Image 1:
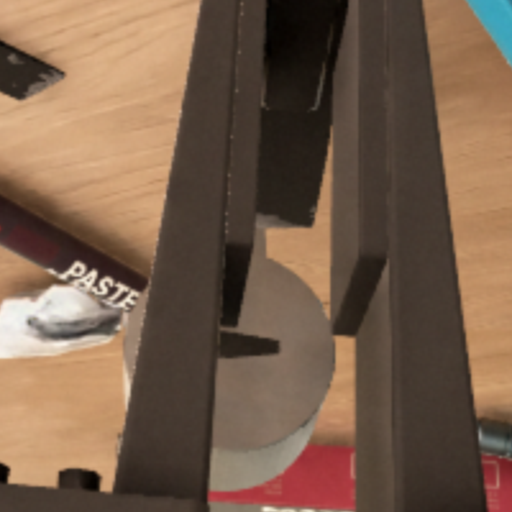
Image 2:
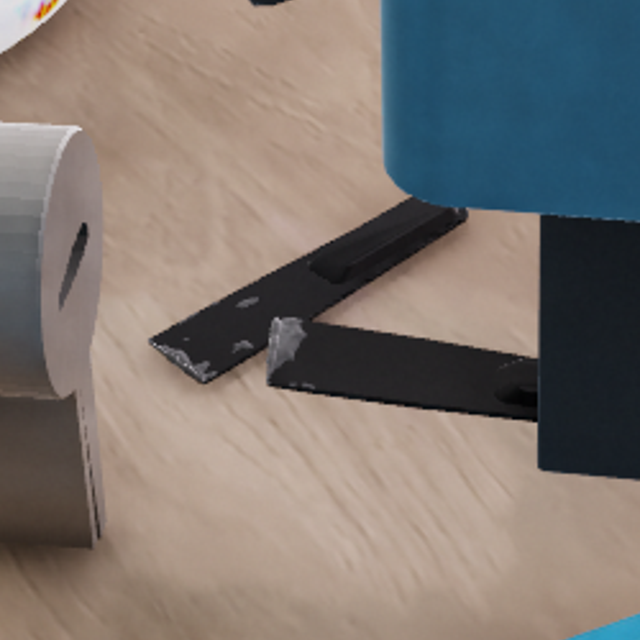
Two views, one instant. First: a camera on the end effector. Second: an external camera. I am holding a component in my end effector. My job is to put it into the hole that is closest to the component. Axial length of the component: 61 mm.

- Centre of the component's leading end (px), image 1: (265, 228)
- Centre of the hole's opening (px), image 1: (230, 345)
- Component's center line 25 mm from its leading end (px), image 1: (282, 137)
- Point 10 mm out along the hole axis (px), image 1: (233, 323)
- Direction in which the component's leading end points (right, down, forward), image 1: [-0.06, 0.63, 0.78]
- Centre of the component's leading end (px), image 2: (264, 348)
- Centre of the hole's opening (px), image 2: (73, 263)
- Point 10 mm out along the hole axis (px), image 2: (144, 268)
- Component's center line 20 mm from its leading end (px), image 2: (411, 369)
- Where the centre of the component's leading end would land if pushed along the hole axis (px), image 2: (74, 335)
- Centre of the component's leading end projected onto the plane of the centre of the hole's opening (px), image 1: (252, 295)

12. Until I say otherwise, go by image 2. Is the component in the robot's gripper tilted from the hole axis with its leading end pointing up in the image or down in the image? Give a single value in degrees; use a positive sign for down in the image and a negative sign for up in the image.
-4

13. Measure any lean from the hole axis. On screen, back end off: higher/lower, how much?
Lower, 4°

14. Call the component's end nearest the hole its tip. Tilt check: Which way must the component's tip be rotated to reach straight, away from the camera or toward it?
The tip must be rotated 3° away from the camera.

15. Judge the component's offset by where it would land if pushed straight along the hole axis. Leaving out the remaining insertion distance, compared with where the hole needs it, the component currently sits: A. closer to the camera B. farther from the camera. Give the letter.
B

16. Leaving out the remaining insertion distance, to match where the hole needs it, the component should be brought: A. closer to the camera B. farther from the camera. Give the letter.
A

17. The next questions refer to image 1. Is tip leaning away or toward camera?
toward

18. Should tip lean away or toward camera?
away
